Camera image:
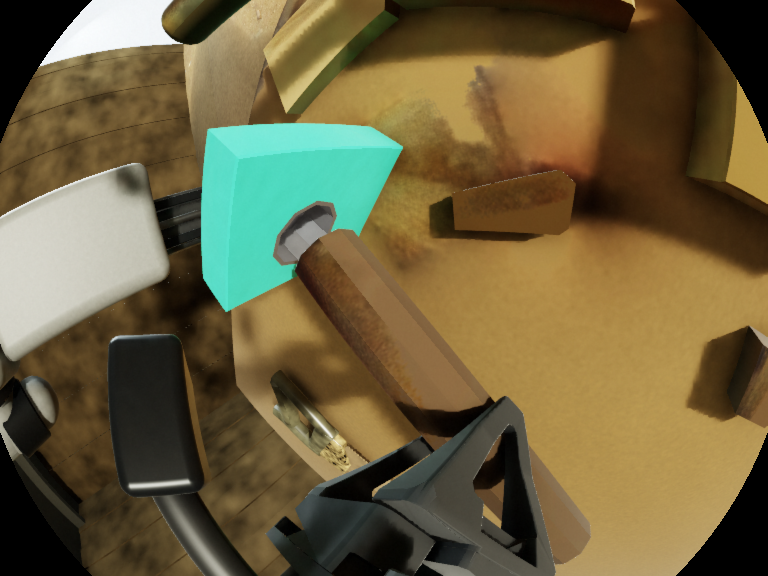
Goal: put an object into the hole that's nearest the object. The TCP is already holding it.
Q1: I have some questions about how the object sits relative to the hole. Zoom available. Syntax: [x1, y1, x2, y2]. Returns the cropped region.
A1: [180, 60, 580, 460]
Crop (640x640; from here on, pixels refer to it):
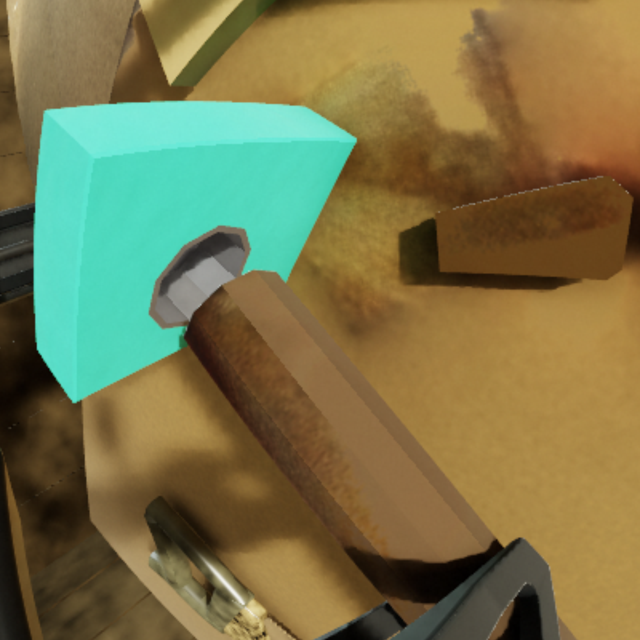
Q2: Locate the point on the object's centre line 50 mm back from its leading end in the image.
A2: [332, 438]
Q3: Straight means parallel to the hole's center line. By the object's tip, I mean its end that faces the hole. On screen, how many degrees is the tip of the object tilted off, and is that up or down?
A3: 8°, up
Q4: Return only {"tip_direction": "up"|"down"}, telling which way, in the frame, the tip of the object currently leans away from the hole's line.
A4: {"tip_direction": "up"}
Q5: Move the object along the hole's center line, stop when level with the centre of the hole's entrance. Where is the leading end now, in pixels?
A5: [203, 281]
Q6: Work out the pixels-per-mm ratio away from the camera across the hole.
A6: 1.6
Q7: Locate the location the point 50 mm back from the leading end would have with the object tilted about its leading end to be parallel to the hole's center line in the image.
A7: [350, 421]
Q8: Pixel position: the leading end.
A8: [231, 309]
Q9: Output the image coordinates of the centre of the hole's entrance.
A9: [202, 279]
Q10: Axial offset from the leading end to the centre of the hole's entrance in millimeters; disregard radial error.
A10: 14 mm
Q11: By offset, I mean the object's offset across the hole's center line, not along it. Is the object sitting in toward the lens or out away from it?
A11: out
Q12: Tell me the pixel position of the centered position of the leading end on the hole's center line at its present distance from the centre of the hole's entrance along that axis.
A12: [230, 307]
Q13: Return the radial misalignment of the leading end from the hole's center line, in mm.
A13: 2 mm
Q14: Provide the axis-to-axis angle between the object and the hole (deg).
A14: 8°
